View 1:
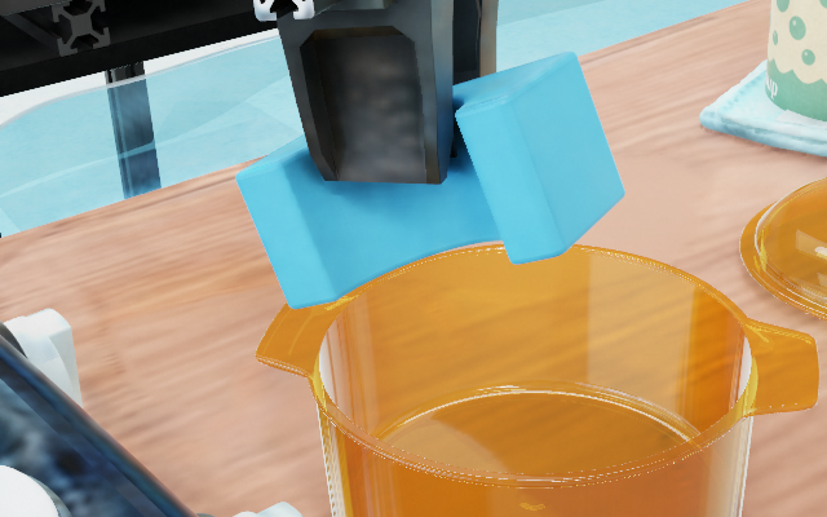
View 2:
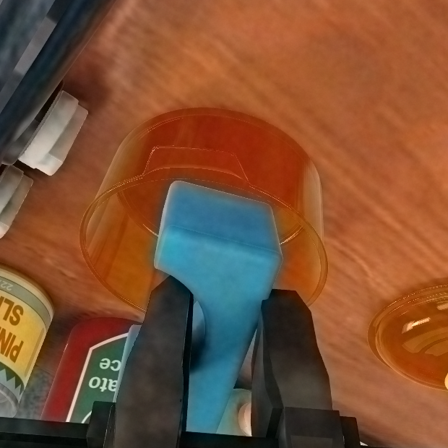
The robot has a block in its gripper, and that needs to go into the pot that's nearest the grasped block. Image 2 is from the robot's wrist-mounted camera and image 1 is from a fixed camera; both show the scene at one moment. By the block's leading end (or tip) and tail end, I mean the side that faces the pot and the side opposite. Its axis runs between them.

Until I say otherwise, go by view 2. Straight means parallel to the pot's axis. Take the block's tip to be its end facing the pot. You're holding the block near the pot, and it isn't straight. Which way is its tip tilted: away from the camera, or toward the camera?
away
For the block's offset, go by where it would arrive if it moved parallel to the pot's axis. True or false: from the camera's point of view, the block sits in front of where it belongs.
True
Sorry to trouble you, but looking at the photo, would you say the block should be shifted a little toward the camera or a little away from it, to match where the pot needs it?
away
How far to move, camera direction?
15 mm away from the camera.
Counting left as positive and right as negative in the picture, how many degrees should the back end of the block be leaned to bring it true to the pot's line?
5°
